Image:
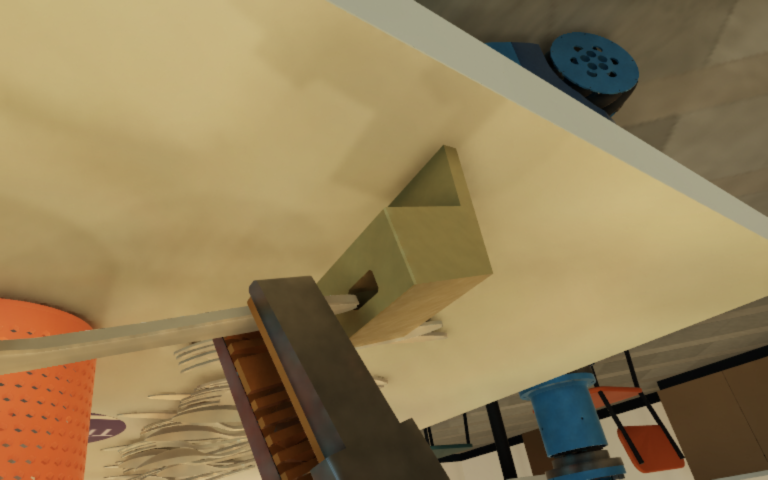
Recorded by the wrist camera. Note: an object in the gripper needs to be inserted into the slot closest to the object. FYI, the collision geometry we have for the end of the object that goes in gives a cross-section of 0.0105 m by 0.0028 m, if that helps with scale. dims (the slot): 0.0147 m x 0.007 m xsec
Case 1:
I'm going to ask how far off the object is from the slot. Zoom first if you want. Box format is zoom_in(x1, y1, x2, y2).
zoom_in(300, 240, 410, 350)
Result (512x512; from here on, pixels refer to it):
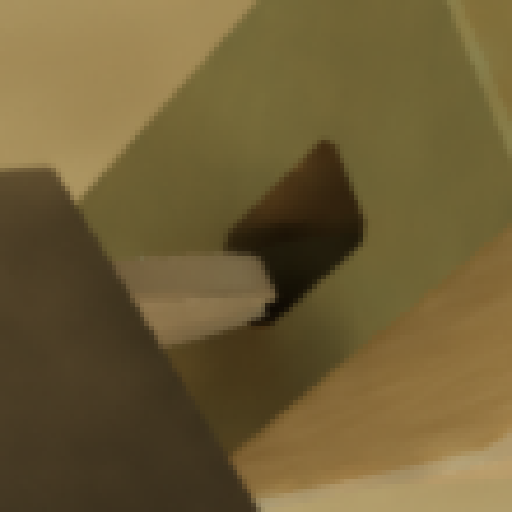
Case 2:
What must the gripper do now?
Swing the object's rear end 11.7° away from the camera, pivoting on its leading end. Roll it 2.2° clockwise, as seen from its rear end. Move the object 2.8 mm up in the image. Then guide it straight in.
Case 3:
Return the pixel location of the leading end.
(262, 288)
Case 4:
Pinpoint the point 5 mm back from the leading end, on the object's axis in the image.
(202, 298)
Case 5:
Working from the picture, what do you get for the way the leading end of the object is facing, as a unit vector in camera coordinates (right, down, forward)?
[0.66, -0.02, 0.75]
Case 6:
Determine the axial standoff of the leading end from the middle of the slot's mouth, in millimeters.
2.2 mm
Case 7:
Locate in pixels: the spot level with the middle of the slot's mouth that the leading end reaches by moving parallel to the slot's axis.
(292, 284)
